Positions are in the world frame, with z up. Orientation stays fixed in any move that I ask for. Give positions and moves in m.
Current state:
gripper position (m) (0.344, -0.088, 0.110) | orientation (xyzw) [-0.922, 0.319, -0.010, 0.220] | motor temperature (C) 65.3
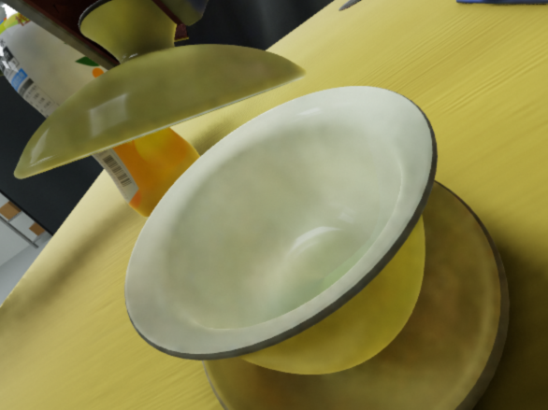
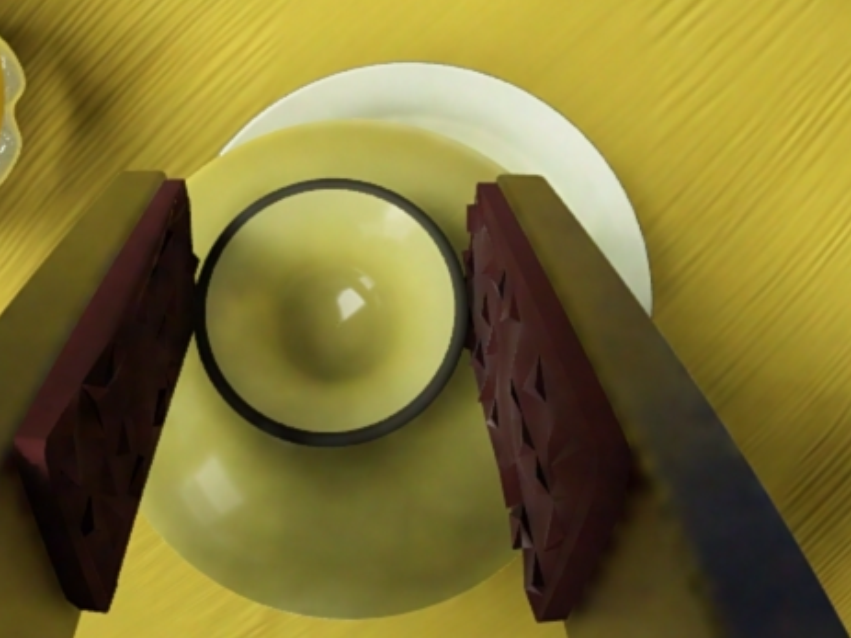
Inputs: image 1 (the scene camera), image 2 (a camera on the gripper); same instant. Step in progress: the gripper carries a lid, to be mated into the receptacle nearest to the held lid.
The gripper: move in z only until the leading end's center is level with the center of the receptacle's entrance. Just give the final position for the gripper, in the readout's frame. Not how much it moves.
(0.344, -0.088, 0.085)
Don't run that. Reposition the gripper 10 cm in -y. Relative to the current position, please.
(0.000, -0.100, 0.000)
